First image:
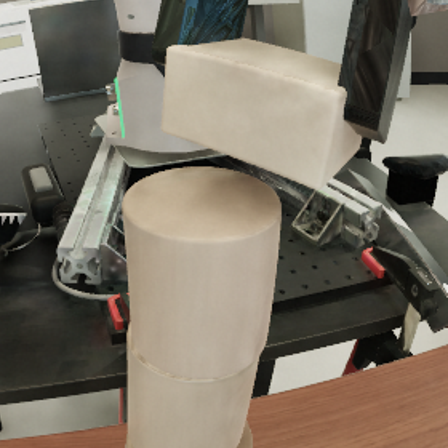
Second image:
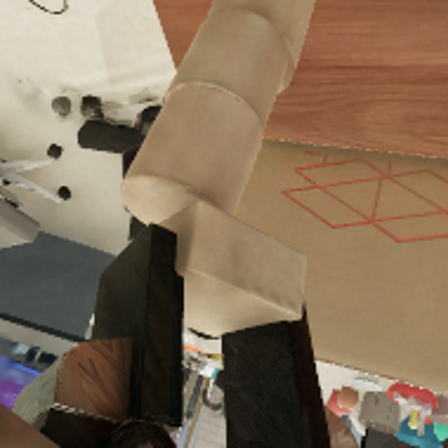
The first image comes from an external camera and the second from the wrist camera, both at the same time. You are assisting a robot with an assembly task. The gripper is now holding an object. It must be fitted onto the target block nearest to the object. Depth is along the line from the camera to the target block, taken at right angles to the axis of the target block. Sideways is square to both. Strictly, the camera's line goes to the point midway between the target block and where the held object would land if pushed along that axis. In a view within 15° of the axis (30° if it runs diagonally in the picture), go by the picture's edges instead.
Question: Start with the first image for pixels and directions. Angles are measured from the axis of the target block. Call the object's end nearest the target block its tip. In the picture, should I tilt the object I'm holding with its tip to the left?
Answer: No

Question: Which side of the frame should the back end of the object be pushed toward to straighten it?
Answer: Left

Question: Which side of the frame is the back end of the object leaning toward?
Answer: Right

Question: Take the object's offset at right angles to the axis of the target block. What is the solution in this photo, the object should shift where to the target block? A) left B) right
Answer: A

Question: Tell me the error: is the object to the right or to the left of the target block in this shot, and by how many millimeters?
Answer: To the right, 12.1 millimeters

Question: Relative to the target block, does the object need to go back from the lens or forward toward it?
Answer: Forward toward the lens, 8.0 mm.

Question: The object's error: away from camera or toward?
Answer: Away from the camera.
